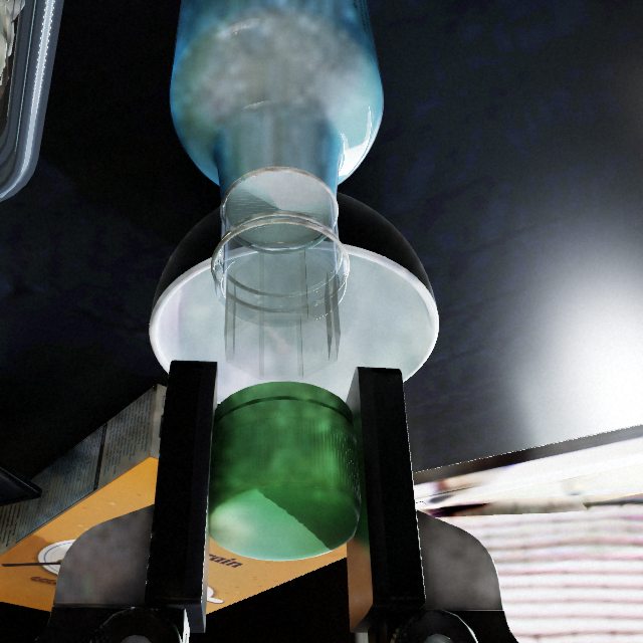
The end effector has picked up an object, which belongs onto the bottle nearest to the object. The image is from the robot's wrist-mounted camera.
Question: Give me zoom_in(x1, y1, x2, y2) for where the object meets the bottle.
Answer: zoom_in(110, 270, 460, 620)
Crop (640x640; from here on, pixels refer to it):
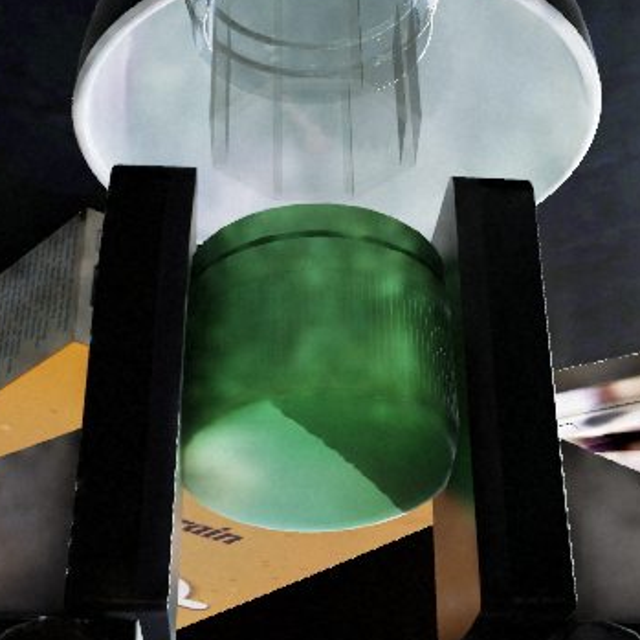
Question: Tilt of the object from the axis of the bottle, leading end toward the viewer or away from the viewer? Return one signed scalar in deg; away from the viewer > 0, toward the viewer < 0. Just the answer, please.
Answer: 8
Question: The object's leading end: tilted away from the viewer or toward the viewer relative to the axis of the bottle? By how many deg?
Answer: 8° away
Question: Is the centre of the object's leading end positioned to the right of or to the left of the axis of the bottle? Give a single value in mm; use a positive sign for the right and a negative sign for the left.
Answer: -0.3
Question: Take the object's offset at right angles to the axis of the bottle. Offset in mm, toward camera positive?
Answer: -9.4 mm
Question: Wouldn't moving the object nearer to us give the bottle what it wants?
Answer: Yes
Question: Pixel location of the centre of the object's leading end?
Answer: (315, 287)
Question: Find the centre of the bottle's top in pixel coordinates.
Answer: (315, 143)
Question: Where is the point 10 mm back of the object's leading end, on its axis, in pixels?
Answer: (316, 379)
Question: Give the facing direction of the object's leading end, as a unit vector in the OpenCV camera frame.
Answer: [-0.05, -0.70, 0.71]
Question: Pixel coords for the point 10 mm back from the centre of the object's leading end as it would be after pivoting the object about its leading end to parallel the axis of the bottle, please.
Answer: (317, 386)
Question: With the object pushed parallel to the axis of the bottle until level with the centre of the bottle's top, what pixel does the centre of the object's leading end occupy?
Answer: (313, 198)
